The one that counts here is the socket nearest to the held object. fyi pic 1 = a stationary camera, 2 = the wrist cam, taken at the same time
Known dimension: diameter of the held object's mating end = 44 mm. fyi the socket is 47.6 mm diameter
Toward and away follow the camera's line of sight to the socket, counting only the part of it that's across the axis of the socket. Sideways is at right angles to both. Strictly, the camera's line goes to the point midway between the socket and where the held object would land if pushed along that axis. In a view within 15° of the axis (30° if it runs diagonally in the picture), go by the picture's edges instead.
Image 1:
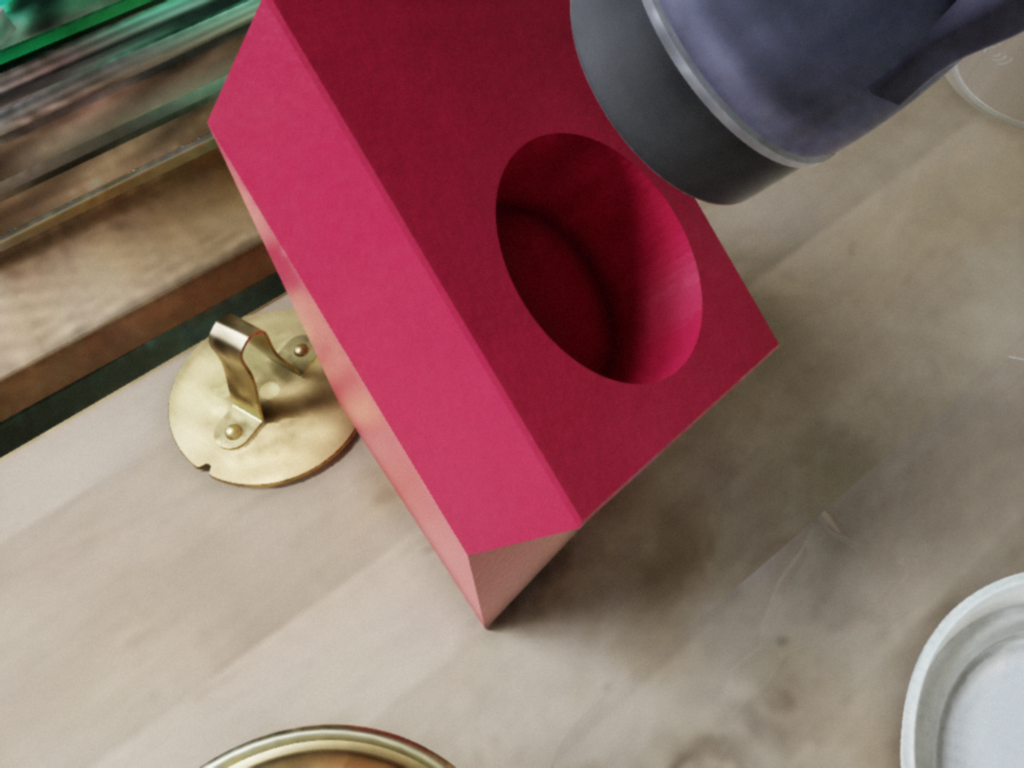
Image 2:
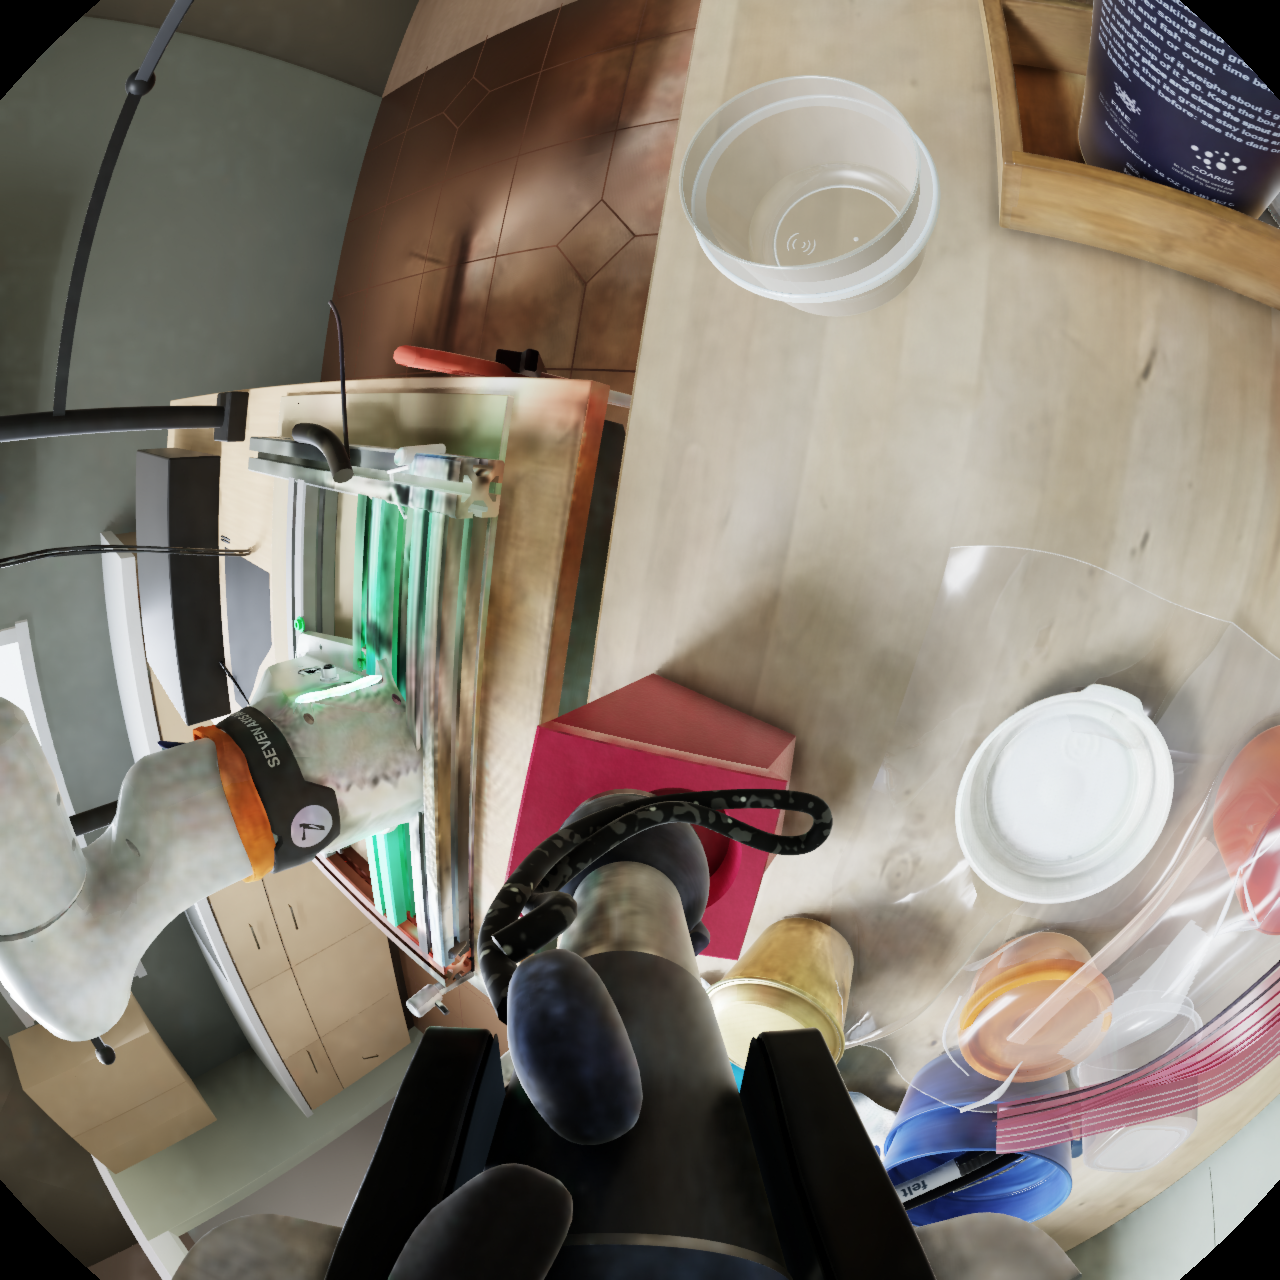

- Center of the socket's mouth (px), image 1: [609, 254]
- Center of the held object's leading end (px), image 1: [674, 80]
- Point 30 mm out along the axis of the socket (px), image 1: [746, 164]
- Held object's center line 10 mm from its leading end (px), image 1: [727, 37]
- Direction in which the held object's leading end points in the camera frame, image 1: [-0.58, 0.30, 0.76]
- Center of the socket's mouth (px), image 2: [673, 854]
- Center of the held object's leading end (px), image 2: [627, 856]
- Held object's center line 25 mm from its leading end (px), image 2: [627, 882]
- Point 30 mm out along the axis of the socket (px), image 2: [680, 881]
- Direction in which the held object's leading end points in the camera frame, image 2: [-0.02, 0.09, 1.00]
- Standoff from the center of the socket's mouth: 25.1 mm
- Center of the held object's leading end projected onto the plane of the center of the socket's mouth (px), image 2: [628, 835]
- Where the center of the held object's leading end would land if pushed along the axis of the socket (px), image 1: [571, 167]
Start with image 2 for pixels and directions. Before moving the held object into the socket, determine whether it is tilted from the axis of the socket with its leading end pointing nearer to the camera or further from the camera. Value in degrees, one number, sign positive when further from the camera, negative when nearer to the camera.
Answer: 0
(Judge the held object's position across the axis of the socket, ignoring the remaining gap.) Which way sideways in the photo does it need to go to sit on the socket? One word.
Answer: right
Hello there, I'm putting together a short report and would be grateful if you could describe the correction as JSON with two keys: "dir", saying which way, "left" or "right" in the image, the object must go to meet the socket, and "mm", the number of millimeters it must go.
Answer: {"dir": "right", "mm": 14.9}
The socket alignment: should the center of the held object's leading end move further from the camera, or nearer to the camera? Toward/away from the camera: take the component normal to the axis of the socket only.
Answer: Further
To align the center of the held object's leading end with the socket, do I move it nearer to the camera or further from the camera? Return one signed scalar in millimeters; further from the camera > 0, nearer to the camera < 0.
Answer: 8.4
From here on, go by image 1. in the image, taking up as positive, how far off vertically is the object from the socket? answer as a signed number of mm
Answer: +16.2 mm
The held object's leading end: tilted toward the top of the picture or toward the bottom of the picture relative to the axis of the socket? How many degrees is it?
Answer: 1 deg up
